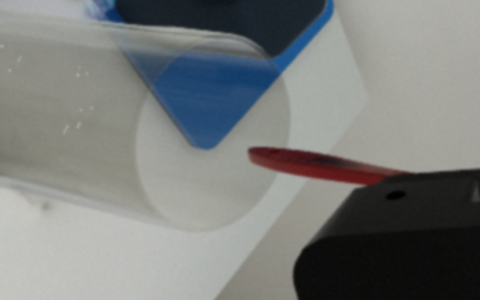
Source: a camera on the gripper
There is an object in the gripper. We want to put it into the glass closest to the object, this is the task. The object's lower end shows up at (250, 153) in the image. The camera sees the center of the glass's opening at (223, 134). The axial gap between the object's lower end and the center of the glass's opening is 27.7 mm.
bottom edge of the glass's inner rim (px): (200, 228)
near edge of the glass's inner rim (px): (140, 118)

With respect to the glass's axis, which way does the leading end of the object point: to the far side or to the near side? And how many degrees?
far side, 14°

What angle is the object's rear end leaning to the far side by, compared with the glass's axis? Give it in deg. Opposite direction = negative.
-14
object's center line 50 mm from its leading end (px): (343, 170)
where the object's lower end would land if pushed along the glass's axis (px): (190, 142)

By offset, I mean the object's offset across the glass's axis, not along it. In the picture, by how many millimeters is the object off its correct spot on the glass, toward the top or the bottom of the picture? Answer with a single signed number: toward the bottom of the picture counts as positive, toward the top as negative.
+6 mm

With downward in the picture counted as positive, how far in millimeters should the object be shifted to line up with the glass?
-6 mm

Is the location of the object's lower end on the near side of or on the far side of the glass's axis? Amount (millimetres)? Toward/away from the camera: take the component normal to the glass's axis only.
near side, 15 mm
